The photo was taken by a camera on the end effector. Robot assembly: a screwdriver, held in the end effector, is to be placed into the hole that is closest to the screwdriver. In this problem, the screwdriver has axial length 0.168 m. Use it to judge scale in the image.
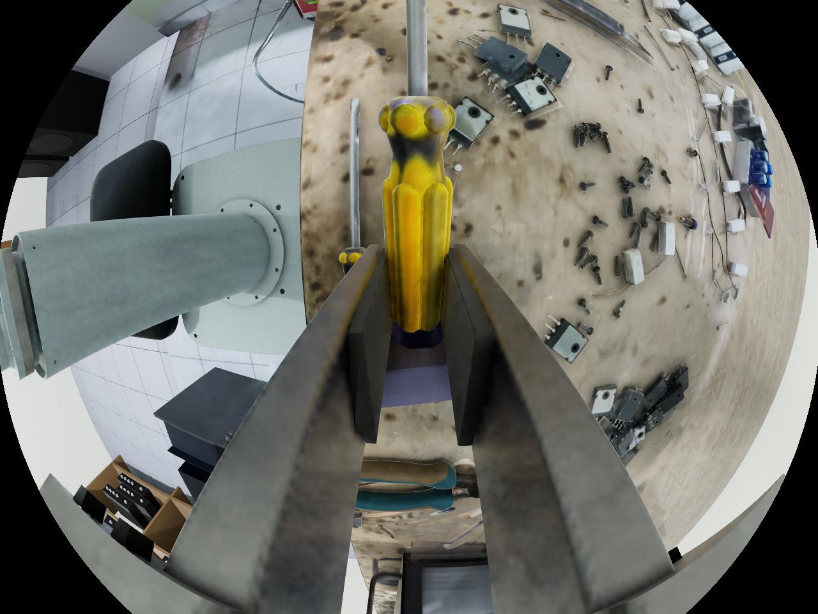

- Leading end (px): (416, 318)
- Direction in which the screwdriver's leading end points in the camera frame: [0.01, 0.76, 0.65]
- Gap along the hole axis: 4 mm
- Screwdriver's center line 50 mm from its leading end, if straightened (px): (414, 172)
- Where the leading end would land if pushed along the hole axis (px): (416, 326)

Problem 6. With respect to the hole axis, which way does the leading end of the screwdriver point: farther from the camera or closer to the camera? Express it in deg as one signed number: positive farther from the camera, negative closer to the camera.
+5

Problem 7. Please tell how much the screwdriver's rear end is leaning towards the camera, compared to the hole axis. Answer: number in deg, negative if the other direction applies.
+5

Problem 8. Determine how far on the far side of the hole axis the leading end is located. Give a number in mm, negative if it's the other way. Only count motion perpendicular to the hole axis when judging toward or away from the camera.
+2

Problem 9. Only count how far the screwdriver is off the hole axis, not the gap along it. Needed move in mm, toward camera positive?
2 mm
